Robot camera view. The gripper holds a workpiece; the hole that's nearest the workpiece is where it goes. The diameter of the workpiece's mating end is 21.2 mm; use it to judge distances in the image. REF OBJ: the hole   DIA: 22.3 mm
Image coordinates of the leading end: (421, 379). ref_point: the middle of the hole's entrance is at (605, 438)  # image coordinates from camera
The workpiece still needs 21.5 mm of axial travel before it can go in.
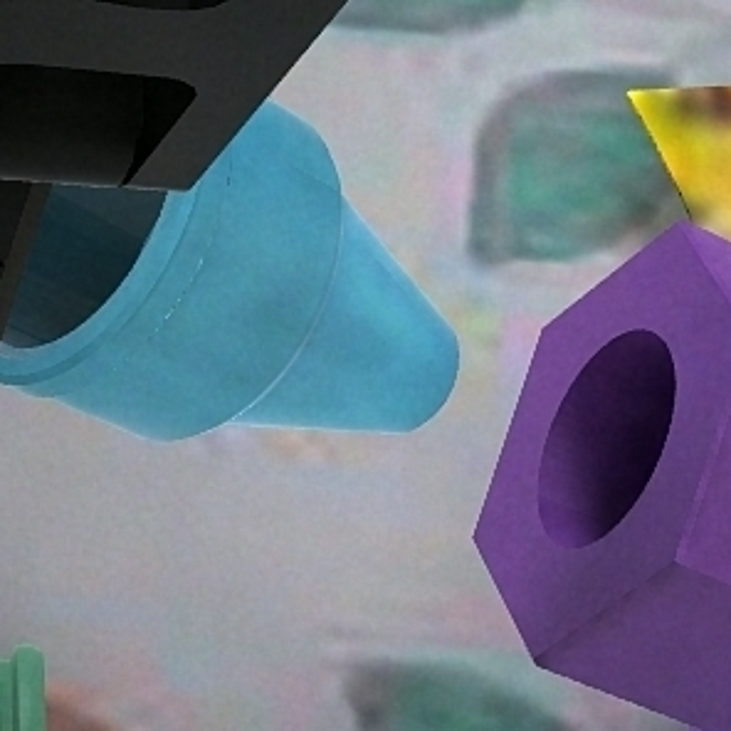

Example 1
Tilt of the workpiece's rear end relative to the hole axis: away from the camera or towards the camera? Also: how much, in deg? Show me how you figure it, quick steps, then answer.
If it were straight, the workpiece would be seen about 64° from end-on
It's seen about 52° from end-on
Its rear end leans 64 - 52 = 12° towards the camera, so its leading end points away from the camera
Answer: Towards, 12°
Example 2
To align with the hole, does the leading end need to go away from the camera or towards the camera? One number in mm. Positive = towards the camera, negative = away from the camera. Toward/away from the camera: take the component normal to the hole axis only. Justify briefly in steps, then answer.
Leading end at (421, 379), hole at (605, 438)
Gap along the axis ≈ 21.5 mm
Pushed straight in, it lands at (609, 458)
Its miss has a component of 12.0 px towards the camera
Scale that way ≈ 5.1 px/mm
Offset = 12.0 / 5.1 = 2.4 mm
Answer: -2.4
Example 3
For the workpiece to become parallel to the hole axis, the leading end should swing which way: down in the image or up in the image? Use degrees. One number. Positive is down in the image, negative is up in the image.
-3
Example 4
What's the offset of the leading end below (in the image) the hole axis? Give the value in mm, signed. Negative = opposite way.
1.6
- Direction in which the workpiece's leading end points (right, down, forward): [0.66, 0.35, 0.67]
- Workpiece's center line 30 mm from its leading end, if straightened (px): (140, 260)
